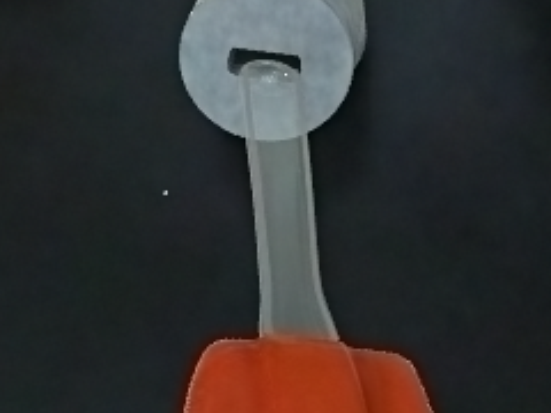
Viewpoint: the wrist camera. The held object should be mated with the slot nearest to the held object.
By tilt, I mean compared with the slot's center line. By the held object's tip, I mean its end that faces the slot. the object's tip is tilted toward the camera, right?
no
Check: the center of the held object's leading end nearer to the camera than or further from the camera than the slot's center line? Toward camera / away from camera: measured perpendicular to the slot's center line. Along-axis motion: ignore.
Nearer
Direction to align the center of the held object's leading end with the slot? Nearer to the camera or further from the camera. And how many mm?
2.4 mm further
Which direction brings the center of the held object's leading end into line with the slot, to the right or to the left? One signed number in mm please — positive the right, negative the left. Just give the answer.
-1.0
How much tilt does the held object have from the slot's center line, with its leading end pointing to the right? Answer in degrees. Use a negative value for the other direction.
-11
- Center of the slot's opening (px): (263, 65)
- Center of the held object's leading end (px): (266, 64)
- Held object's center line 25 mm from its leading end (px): (270, 93)
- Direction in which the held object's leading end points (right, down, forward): [0.04, -0.69, 0.73]
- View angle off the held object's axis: 24 deg
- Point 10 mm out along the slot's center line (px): (259, 78)
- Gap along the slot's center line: 3.1 mm
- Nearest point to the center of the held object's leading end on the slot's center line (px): (262, 69)
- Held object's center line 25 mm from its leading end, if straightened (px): (255, 98)
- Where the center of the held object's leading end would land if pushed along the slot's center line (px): (268, 60)
